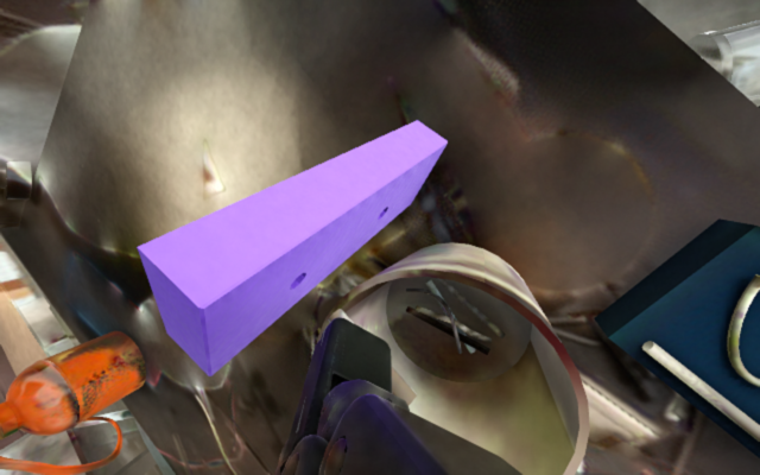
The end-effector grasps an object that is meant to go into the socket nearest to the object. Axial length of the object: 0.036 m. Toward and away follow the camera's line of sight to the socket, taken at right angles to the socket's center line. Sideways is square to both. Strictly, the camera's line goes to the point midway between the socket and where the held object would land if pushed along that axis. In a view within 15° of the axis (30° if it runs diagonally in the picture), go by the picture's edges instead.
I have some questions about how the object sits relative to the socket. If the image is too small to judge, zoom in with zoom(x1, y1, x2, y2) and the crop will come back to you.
zoom(260, 230, 380, 350)
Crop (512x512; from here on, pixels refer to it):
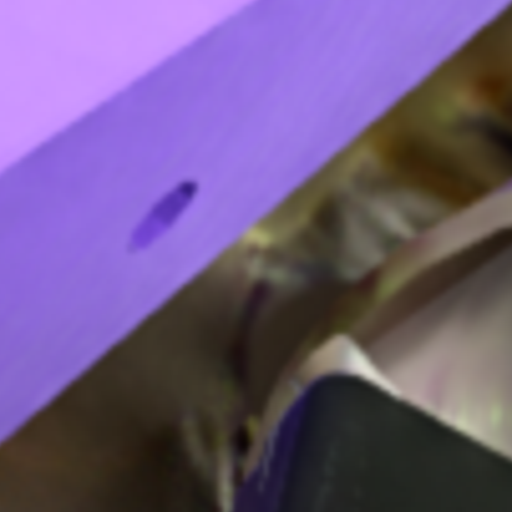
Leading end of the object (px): (318, 358)
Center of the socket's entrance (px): (162, 216)
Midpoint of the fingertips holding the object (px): (404, 483)
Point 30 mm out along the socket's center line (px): (445, 466)
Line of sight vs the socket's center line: 74°
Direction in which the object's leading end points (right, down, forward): [-0.69, -0.67, 0.29]
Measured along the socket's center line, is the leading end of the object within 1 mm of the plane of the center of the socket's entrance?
No
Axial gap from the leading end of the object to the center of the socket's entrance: 16.9 mm
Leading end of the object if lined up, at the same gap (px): (318, 354)
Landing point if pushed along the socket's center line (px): (164, 223)
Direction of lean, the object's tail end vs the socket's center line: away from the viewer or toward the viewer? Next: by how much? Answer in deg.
Toward, 5°
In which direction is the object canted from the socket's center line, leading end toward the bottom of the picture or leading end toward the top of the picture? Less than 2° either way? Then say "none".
Up
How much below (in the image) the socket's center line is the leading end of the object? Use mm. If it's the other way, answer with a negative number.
0.3
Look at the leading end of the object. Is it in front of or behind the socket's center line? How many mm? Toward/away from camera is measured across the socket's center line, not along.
Behind, 1.8 mm
